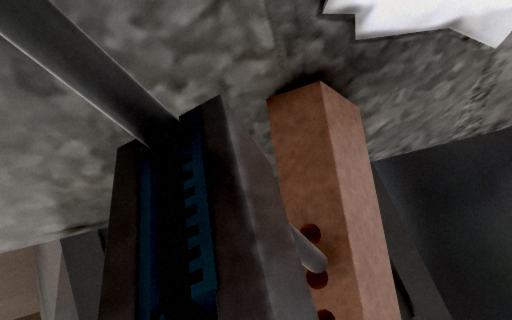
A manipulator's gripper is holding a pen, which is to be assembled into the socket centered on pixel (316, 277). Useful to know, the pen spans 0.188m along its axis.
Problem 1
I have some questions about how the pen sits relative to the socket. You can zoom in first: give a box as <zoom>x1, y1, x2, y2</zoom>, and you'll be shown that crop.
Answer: <zoom>270, 220, 370, 320</zoom>
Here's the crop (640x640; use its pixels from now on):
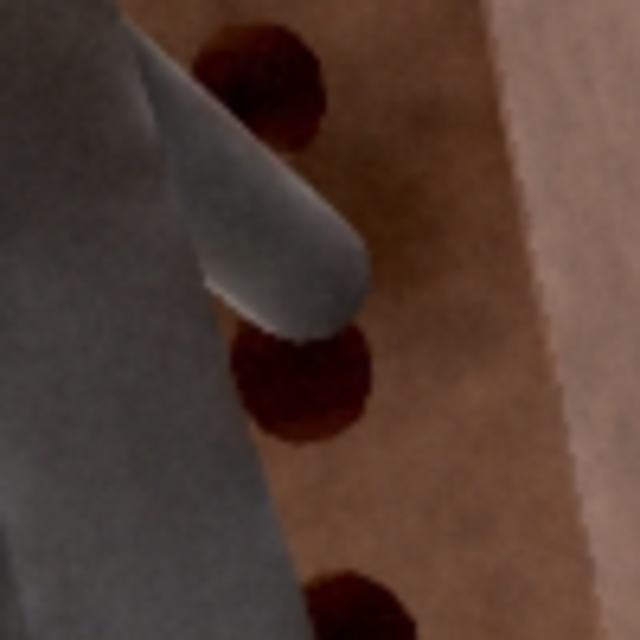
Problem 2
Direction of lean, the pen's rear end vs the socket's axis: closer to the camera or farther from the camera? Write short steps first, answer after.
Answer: Leading end at [315, 283]
20 mm back along its center line: [206, 192]
If it were straight, that would be at [165, 307]
The difference has a component of 54.6 px closer to the camera
At about 17.66 px/mm, that's 54.6 / 17.66 = 3.1 mm
Its rear end leans asin(3.1 / 20) = 9° that way, so its leading end points farther from the camera
So: Closer
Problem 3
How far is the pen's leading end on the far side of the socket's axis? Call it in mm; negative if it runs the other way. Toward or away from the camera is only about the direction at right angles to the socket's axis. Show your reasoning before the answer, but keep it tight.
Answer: Leading end at [315, 283], socket at [300, 367]
Gap along the axis ≈ 5.1 mm
Pushed straight in, it lands at [348, 278]
Its miss has a component of 65.2 px closer to the camera
Scale that way ≈ 15.84 px/mm
Offset = 65.2 / 15.84 = 4.1 mm
So: -4.1
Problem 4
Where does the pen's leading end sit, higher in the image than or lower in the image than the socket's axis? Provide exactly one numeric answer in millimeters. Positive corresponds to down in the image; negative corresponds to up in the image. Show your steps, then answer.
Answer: Leading end at [315, 283], socket at [300, 367]
Gap along the axis ≈ 5.1 mm
Pushed straight in, it lands at [348, 278]
Its miss has a component of 78.1 px up in the image
Scale that way ≈ 17.65 px/mm
Offset = 78.1 / 17.65 = 4.4 mm
So: -4.4
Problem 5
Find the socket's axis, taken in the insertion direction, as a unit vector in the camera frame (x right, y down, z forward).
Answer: [0.50, 0.13, 0.86]
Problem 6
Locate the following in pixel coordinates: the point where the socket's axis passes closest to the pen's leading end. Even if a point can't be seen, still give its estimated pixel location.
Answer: [266, 374]
